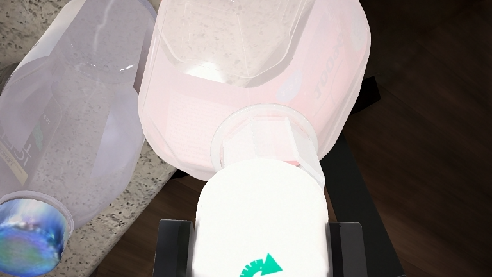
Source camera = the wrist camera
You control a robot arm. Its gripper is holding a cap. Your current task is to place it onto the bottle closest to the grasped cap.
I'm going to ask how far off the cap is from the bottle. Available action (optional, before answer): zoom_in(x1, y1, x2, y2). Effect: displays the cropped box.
zoom_in(150, 67, 360, 277)
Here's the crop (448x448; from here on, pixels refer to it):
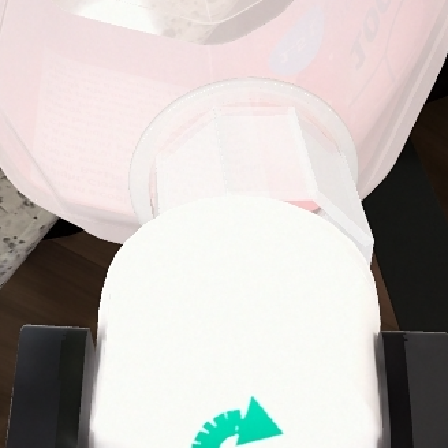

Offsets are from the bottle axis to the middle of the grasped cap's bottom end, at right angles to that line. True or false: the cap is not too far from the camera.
True

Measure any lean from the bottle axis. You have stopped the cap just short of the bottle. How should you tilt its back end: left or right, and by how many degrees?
Right, 6°

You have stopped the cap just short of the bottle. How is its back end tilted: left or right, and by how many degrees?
Left, 6°

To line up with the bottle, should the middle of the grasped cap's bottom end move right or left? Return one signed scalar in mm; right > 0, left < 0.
+3.9

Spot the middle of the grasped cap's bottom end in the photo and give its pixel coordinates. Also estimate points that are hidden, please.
(239,307)

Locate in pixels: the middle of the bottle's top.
(265,276)

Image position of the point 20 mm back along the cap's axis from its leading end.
(238,435)

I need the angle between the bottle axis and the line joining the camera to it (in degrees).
40°

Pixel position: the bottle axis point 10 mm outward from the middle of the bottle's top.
(276,331)

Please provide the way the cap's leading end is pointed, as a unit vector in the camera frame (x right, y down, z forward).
[0.03, -0.54, 0.84]

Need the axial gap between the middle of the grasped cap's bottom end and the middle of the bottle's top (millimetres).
5.6 mm

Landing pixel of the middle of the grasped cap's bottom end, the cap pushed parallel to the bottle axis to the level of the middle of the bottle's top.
(234,278)

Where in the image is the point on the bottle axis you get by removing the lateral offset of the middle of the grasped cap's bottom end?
(271,306)

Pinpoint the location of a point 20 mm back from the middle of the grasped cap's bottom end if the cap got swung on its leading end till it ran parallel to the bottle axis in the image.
(258,435)
